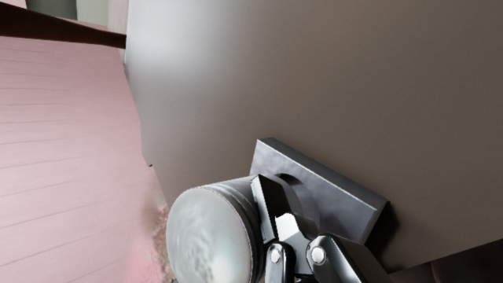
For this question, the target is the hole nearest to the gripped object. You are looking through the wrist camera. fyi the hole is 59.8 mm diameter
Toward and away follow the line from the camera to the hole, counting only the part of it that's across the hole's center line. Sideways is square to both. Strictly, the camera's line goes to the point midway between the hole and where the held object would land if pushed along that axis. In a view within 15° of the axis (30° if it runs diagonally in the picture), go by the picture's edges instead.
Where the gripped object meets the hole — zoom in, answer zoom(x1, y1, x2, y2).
zoom(140, 43, 380, 283)
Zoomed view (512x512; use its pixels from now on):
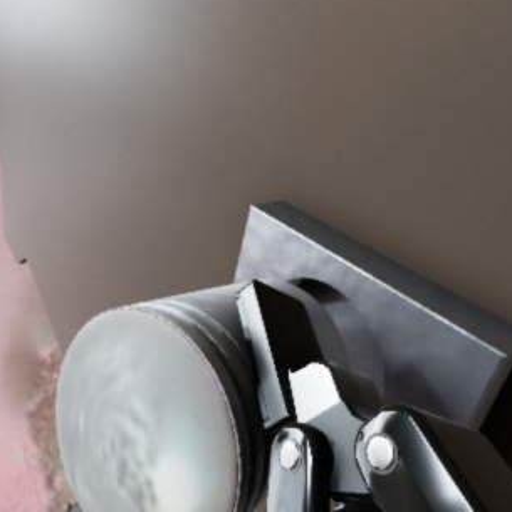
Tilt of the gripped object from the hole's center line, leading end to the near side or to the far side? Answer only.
far side
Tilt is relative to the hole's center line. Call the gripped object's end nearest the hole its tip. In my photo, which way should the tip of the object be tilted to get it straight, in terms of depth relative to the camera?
Toward the camera
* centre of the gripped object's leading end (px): [270, 360]
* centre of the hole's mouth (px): [314, 353]
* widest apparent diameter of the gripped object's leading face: 172 px
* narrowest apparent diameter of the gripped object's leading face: 138 px
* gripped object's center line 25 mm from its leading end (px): [233, 380]
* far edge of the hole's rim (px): [270, 374]
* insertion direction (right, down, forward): [0.74, -0.11, 0.67]
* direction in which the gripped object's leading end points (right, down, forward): [0.54, 0.03, 0.84]
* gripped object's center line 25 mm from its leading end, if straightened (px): [217, 386]
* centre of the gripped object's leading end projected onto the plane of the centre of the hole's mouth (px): [309, 341]
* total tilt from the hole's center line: 18°
